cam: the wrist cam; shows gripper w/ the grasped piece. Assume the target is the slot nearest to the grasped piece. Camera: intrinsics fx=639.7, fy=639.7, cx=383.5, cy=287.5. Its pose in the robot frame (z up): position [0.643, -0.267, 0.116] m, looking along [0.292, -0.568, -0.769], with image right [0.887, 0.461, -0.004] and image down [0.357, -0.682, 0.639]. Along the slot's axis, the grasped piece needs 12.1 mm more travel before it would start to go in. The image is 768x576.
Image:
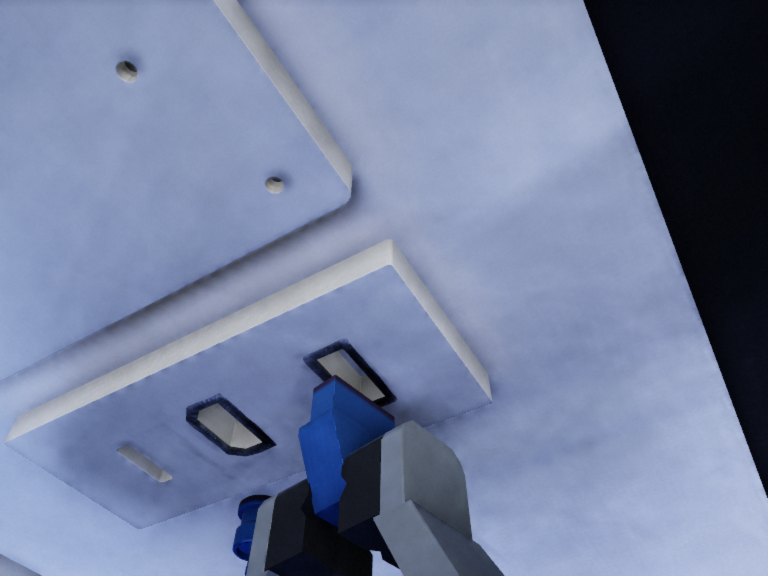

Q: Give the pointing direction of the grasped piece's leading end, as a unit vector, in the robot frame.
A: [0.00, -0.02, -1.00]
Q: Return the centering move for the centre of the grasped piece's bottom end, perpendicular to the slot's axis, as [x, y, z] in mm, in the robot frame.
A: [1.6, -5.9, 0.0]
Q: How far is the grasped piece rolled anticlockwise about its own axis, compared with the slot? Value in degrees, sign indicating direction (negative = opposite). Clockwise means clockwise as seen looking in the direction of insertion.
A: +11.5
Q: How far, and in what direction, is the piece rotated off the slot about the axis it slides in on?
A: 11.5 degrees counterclockwise
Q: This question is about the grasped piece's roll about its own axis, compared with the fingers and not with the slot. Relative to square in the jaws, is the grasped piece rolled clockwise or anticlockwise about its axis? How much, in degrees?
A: 0.4 deg anticlockwise
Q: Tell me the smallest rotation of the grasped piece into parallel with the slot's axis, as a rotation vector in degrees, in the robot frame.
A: [1, 0, 0]
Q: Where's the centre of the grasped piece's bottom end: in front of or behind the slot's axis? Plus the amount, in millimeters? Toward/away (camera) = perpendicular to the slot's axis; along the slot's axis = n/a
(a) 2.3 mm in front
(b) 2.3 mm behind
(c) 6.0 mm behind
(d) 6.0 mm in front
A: d
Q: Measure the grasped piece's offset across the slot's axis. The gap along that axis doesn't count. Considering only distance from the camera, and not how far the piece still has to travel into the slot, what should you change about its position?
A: Move it farther from the camera
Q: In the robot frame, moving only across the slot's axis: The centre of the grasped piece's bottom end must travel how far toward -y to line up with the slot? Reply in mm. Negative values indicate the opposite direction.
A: +5.9
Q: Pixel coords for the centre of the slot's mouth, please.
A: (351, 379)
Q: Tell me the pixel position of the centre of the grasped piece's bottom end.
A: (354, 403)
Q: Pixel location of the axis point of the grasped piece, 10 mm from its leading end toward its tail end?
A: (353, 441)
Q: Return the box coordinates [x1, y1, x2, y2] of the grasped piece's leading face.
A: [313, 374, 394, 430]
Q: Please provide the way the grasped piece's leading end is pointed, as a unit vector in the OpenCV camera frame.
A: [-0.01, -0.63, 0.78]
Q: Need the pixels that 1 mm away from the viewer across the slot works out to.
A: 2.9
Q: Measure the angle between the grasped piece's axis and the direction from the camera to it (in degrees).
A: 49.2
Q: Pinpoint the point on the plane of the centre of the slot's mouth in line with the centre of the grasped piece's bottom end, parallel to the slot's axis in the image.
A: (356, 361)
